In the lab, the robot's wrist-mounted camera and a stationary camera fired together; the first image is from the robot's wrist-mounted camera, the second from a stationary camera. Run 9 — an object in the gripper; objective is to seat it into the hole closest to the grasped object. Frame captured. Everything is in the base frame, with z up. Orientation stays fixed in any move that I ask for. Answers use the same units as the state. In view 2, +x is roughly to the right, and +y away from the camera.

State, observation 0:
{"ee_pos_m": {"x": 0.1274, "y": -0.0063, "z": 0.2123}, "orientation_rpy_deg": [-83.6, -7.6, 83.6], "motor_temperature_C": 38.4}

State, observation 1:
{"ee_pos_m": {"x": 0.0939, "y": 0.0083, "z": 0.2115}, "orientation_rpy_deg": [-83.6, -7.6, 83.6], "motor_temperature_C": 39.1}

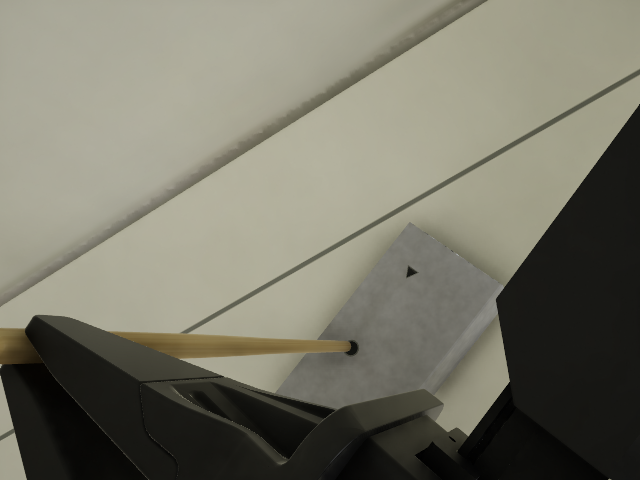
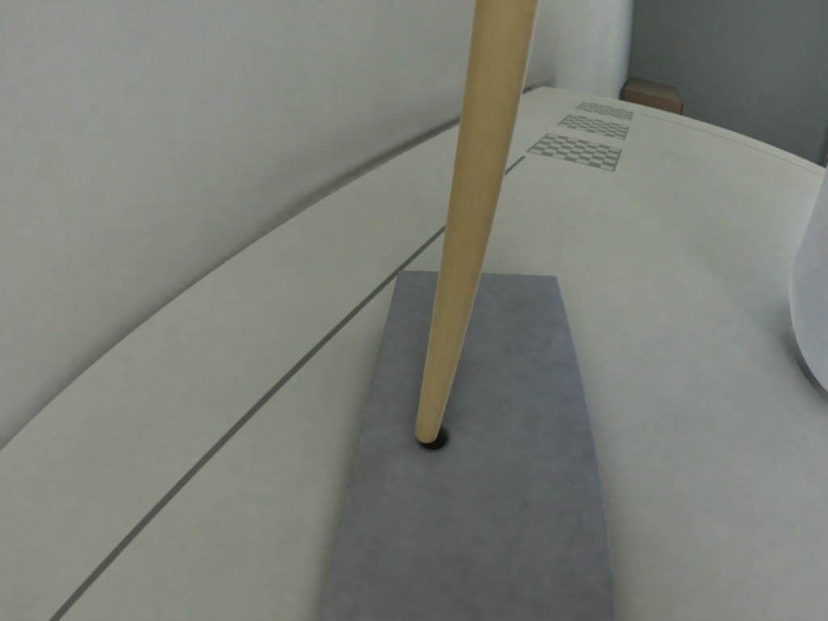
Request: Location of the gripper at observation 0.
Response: {"x": 0.1274, "y": -0.0063, "z": 0.2123}
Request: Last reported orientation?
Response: [-83.6, -7.6, 83.6]
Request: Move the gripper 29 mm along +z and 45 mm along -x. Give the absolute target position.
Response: {"x": 0.0489, "y": 0.0083, "z": 0.2405}
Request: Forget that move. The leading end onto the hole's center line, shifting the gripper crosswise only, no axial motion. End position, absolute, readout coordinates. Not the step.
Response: {"x": 0.0955, "y": 0.0087, "z": 0.2115}
